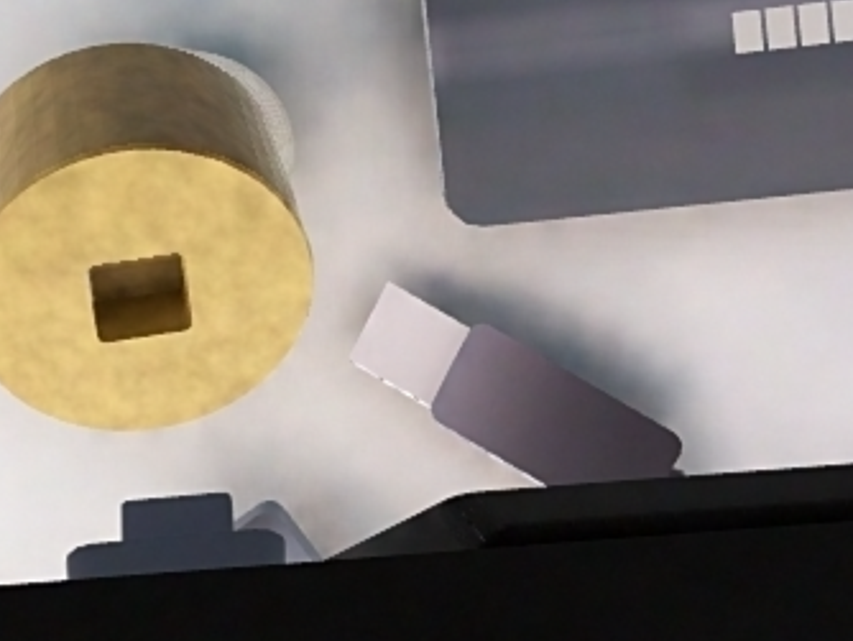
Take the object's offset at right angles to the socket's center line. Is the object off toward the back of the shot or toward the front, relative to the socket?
Toward the front

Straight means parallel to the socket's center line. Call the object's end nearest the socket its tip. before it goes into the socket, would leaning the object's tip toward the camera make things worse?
yes

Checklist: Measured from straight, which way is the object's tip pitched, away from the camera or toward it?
The tip is pitched 9° toward the camera.

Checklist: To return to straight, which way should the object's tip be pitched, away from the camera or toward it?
The tip should be pitched 9° away from the camera.

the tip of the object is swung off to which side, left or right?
right

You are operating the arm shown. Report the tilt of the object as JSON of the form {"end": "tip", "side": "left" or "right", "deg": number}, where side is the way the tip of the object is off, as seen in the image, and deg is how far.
{"end": "tip", "side": "right", "deg": 5}
